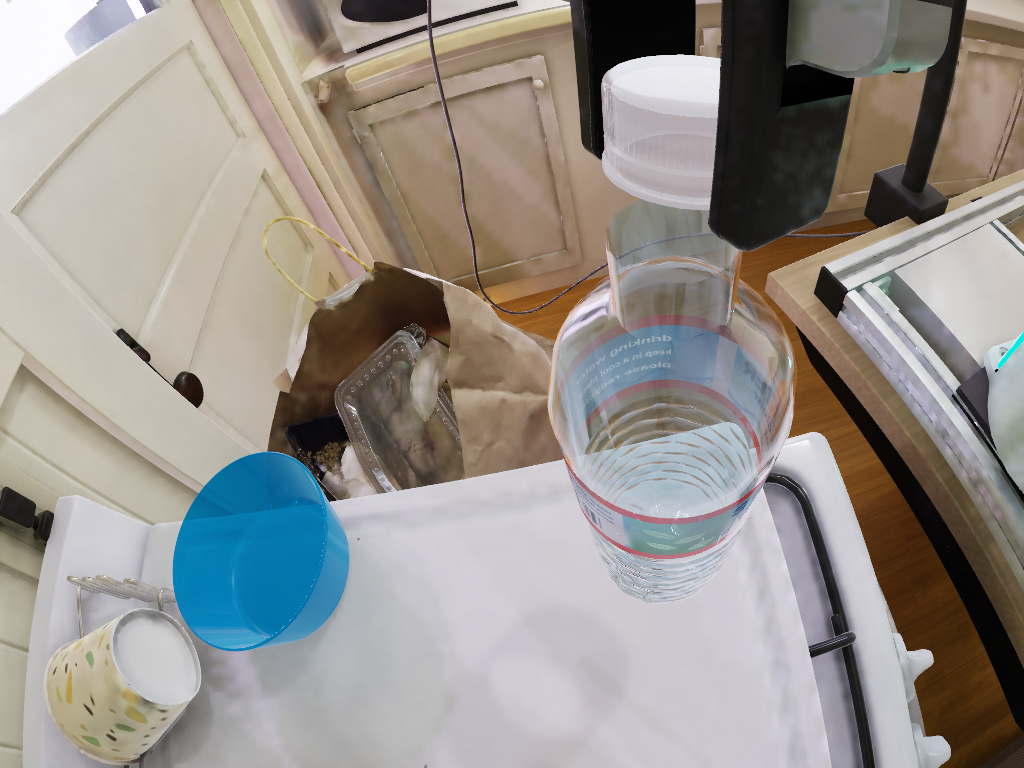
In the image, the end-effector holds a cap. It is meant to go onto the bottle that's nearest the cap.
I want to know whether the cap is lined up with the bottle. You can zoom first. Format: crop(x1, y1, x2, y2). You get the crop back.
crop(550, 30, 900, 380)
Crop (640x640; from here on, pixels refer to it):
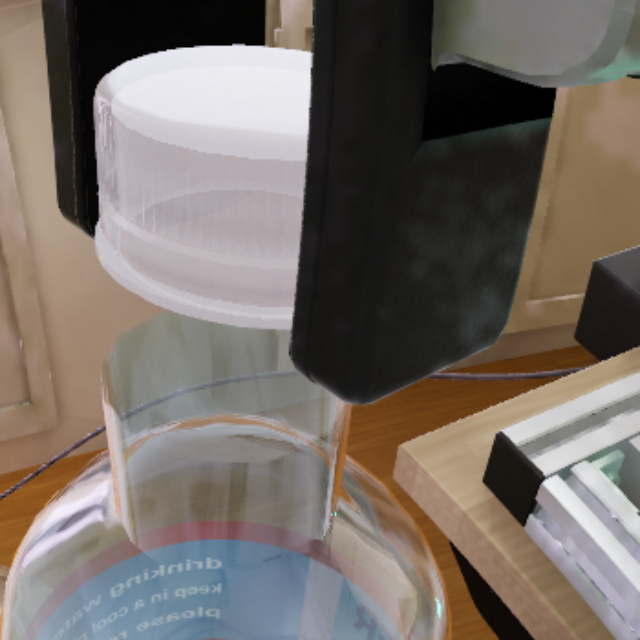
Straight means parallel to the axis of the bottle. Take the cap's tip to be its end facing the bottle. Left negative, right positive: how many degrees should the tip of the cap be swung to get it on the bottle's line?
3°
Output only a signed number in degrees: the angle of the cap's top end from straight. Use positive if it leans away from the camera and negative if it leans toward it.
5
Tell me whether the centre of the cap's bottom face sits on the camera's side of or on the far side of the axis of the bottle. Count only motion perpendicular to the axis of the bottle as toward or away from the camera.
far side
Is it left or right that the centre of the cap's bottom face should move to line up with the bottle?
left
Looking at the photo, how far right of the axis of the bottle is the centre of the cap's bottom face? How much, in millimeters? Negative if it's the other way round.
3
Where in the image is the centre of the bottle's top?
[226, 373]
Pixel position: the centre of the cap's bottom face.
[256, 244]
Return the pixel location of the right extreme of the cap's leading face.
[415, 259]
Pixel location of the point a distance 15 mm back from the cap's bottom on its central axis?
[260, 83]
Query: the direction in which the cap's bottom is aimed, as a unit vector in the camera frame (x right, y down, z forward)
[0.16, 0.61, 0.77]
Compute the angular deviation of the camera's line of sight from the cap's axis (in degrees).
63°
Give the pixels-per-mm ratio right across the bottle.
10.4
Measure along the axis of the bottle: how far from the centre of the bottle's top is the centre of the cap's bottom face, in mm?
14 mm
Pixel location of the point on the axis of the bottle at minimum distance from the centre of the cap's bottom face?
[222, 254]
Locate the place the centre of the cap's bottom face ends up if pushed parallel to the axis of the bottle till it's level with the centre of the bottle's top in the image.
[257, 362]
